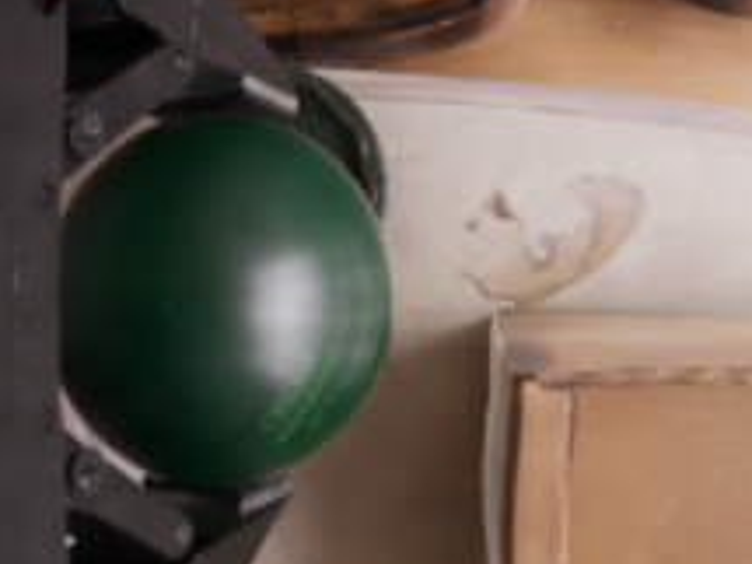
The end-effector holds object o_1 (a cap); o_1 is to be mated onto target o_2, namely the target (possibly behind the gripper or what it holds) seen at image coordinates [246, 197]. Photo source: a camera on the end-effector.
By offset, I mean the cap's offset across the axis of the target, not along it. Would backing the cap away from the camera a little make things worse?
No
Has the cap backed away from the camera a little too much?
No
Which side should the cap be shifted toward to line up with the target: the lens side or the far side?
the far side
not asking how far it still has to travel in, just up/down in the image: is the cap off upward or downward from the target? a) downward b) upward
a
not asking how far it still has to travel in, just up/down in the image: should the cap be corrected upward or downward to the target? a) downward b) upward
b
